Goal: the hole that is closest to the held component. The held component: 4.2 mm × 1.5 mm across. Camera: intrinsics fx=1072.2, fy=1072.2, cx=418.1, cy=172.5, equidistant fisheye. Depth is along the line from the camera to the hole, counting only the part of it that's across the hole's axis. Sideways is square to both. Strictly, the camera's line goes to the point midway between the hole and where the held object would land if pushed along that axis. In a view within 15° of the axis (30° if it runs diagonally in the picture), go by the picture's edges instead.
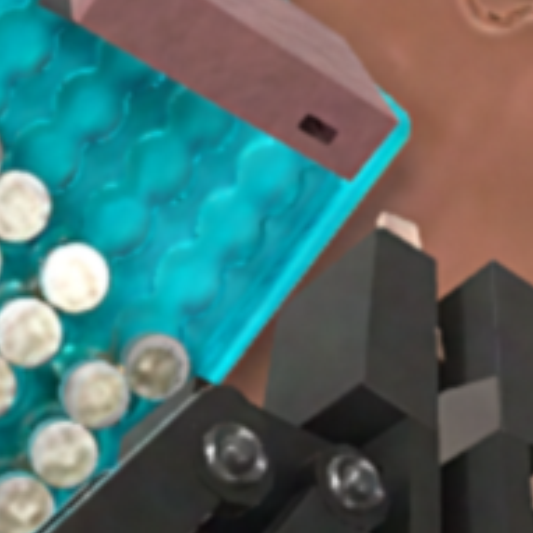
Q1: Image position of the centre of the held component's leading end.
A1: [396, 222]
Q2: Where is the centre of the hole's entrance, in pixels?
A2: [318, 129]
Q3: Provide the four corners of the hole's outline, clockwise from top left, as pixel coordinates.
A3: [307, 112], [339, 131], [328, 146], [296, 127]
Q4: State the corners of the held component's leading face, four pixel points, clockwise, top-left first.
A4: [382, 210], [417, 223], [410, 234], [376, 220]
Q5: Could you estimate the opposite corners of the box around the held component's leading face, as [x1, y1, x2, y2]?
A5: [376, 210, 417, 234]
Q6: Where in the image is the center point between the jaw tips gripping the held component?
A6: [414, 273]
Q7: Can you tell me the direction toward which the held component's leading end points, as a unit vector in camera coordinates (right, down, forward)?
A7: [-0.12, -0.53, 0.84]
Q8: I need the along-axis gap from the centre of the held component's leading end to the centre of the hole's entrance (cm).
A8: 2.00 cm
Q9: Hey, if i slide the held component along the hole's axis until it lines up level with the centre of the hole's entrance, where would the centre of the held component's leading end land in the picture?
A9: [347, 135]
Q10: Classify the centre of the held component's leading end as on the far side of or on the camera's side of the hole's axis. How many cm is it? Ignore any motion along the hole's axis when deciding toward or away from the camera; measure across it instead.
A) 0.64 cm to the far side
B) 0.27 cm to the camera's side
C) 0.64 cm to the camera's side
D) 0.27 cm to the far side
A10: D
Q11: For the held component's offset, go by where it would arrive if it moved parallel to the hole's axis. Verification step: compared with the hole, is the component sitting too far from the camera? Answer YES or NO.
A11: YES
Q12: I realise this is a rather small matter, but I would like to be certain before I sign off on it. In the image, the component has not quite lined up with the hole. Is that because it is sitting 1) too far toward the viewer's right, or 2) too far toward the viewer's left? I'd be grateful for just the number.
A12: 1
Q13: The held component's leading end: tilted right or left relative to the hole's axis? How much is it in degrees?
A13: Unclear from this view: probably between 1° right and 37° right. A closer look or another angle would help.
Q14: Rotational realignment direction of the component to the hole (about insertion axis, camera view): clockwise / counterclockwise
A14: clockwise
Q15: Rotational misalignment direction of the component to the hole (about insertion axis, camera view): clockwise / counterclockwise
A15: counterclockwise
